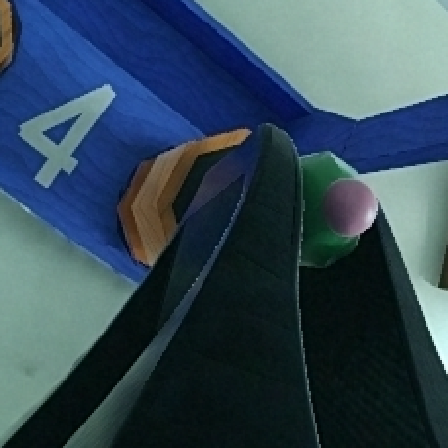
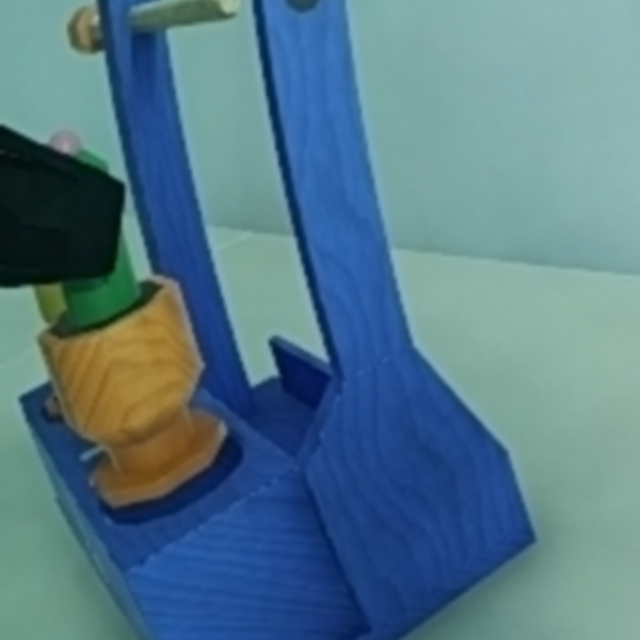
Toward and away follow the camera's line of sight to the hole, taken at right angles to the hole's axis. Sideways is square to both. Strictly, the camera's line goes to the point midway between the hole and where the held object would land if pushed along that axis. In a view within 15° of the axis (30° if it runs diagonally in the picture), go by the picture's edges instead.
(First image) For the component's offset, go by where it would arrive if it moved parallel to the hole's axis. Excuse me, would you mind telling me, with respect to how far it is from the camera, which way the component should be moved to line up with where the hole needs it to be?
Farther from the camera
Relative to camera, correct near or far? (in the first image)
Far
